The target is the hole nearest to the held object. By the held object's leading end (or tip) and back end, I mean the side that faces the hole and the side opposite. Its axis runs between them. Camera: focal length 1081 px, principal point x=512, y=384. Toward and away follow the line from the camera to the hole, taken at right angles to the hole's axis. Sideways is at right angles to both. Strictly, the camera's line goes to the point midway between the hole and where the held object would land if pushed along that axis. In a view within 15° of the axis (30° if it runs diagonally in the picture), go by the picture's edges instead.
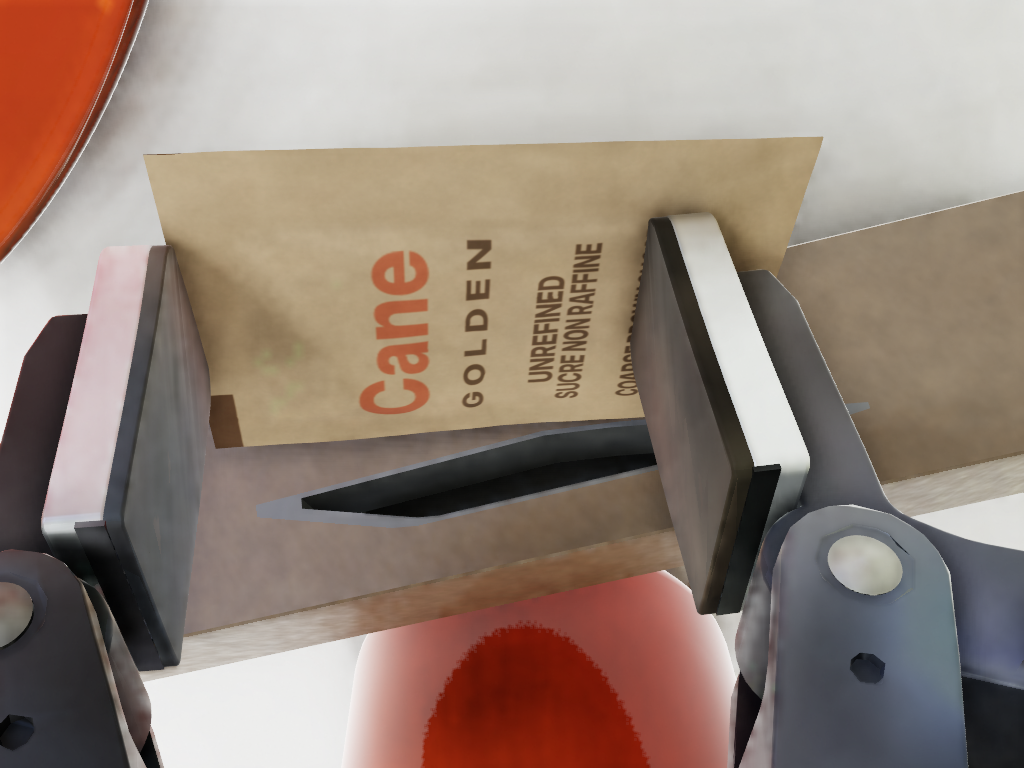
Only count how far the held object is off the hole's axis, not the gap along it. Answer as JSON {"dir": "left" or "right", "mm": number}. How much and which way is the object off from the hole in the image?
{"dir": "left", "mm": 6.4}
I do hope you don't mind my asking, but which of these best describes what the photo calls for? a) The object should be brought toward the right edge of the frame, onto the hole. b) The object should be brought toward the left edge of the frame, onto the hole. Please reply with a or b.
a
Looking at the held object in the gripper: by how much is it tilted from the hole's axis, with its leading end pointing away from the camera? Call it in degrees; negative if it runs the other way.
-10.6
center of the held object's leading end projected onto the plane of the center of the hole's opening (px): x=500, y=462
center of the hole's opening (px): x=553, y=460
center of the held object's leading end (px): x=481, y=428
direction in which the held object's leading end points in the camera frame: [-0.05, 0.66, 0.75]
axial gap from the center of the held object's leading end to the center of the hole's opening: 12.4 mm
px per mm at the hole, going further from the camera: 7.0
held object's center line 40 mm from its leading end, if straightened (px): x=391, y=264
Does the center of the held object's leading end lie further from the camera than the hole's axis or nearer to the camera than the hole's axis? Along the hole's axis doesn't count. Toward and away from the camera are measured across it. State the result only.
further
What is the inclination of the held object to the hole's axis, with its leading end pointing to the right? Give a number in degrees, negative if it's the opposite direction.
-18.6
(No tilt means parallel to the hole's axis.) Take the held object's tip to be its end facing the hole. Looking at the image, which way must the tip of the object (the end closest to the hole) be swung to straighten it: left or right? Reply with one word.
right
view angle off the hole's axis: 21.6°
